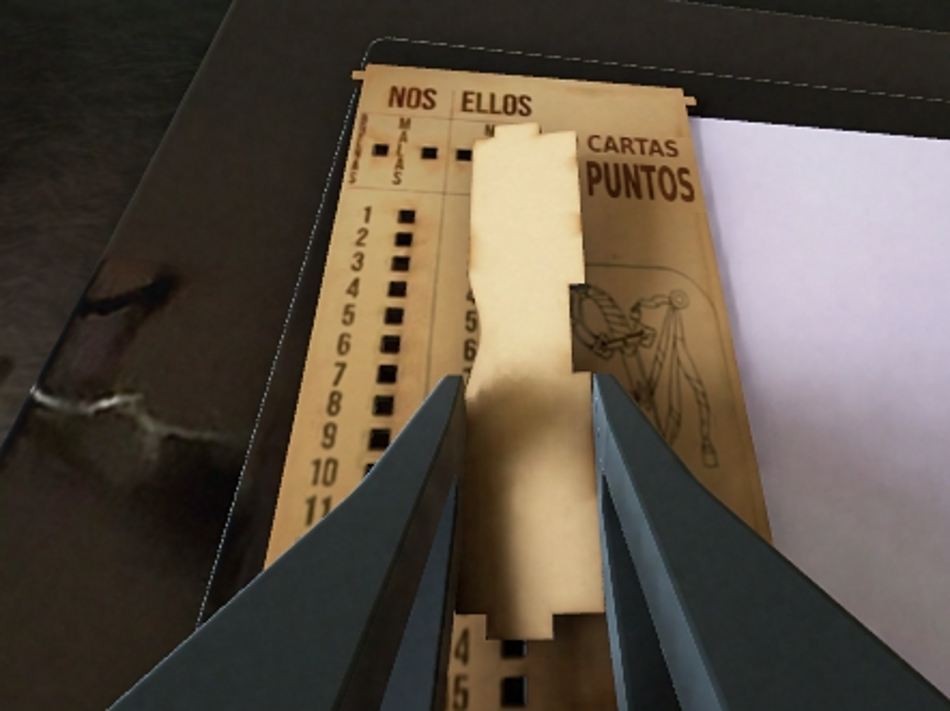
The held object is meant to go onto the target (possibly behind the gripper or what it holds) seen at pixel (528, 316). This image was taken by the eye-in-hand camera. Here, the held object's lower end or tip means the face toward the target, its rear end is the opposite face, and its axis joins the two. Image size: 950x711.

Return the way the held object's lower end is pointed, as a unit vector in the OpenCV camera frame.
[0.12, 0.50, 0.86]
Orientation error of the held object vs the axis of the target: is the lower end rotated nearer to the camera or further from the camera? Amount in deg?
Further, 8 degrees
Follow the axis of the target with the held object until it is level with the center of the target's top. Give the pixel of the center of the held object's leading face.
x=523, y=358
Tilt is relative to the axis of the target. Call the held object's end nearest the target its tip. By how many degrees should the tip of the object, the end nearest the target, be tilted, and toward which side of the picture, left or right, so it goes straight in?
12° to the left
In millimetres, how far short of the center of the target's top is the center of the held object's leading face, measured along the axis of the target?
11 mm
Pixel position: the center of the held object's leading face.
x=528, y=334
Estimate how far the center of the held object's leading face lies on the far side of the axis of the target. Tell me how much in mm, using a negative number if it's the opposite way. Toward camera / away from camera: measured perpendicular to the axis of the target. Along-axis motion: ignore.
-9
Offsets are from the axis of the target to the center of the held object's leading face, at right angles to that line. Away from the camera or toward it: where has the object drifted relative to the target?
Toward it
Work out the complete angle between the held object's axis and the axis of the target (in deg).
14 degrees
